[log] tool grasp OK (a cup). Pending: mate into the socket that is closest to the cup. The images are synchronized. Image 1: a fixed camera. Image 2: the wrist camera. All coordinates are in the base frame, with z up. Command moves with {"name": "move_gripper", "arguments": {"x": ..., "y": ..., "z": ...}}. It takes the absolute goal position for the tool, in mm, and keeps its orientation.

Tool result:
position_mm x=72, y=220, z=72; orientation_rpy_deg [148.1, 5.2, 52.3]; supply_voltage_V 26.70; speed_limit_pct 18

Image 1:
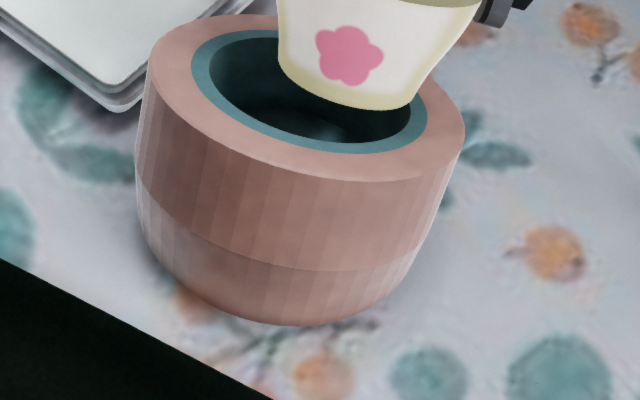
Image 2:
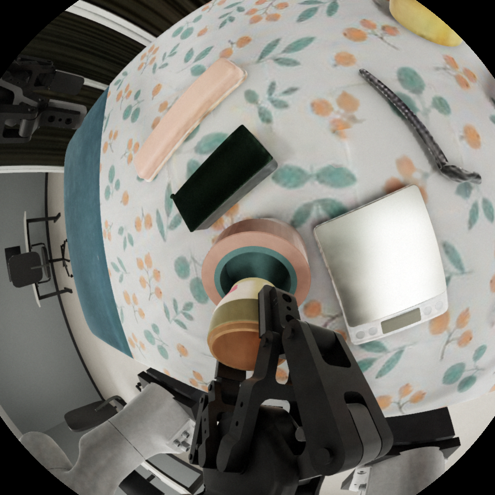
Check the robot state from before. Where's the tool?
x=72, y=220, z=72

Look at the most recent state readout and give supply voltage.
26.70 V

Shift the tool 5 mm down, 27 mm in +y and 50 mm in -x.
{"name": "move_gripper", "arguments": {"x": 22, "y": 247, "z": 67}}
